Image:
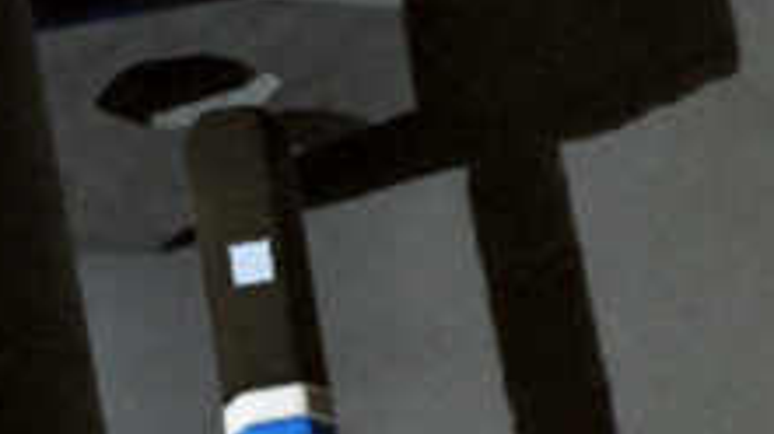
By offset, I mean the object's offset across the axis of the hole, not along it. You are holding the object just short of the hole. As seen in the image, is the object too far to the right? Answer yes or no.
Yes
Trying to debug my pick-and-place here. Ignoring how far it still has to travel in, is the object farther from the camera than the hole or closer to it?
Farther
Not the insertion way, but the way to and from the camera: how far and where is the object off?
1.6 mm too far from the camera
